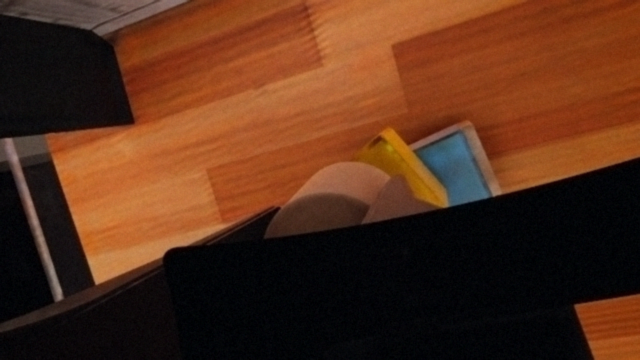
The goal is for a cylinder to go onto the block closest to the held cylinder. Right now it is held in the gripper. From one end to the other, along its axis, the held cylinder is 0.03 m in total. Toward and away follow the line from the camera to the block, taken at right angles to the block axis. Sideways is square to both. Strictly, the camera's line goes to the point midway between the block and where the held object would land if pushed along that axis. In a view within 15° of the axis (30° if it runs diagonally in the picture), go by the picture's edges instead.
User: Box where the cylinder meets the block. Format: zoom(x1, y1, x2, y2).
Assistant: zoom(210, 50, 480, 320)
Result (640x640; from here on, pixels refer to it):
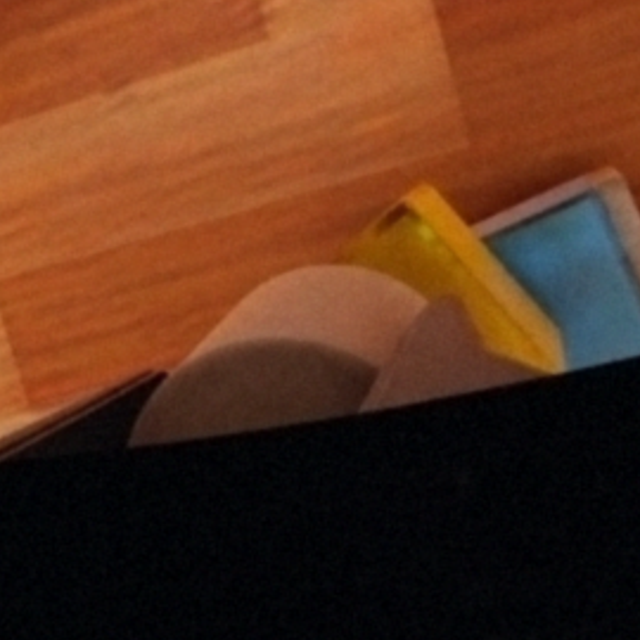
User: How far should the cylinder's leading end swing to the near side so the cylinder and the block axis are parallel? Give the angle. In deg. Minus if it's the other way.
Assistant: -2.8
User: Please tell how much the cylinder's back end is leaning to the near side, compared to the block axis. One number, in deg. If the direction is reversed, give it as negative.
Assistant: -2.8
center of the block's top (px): (390, 371)
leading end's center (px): (338, 393)
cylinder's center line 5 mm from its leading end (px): (330, 408)
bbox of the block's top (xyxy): [221, 196, 571, 536]
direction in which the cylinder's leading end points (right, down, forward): [0.22, -0.24, 0.95]
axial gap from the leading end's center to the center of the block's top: 13.4 mm
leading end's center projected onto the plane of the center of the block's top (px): (356, 365)
